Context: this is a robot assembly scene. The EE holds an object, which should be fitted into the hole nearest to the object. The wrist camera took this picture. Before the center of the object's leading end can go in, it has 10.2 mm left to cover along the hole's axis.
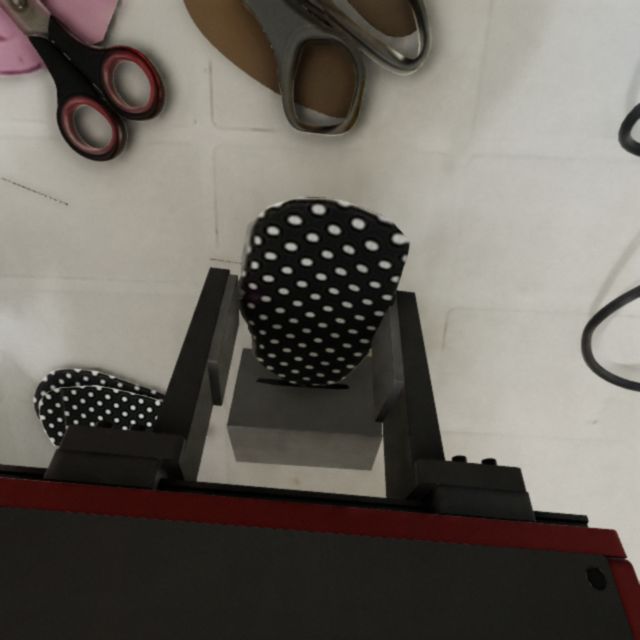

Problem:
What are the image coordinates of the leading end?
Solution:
(302, 384)
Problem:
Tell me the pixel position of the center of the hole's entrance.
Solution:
(302, 384)
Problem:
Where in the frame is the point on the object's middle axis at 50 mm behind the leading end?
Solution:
(311, 328)
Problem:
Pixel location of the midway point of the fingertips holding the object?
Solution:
(309, 308)
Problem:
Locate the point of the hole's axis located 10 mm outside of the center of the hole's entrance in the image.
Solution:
(303, 373)
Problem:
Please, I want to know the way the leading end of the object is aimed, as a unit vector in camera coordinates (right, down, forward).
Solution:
[-0.11, 0.55, 0.83]
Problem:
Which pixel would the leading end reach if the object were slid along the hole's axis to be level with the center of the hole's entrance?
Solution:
(302, 395)
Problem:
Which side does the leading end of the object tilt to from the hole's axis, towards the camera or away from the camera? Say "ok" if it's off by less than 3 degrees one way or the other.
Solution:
away
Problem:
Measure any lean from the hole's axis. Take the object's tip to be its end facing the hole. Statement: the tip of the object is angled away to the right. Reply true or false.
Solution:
false
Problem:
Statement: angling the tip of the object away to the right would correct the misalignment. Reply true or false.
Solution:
true
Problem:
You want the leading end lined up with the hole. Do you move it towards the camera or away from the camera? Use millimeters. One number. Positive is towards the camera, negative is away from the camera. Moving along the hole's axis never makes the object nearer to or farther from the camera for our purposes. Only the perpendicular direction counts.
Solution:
-6
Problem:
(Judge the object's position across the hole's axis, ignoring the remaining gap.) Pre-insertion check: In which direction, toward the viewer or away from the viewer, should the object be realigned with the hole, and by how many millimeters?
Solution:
Away from the viewer, 6 mm
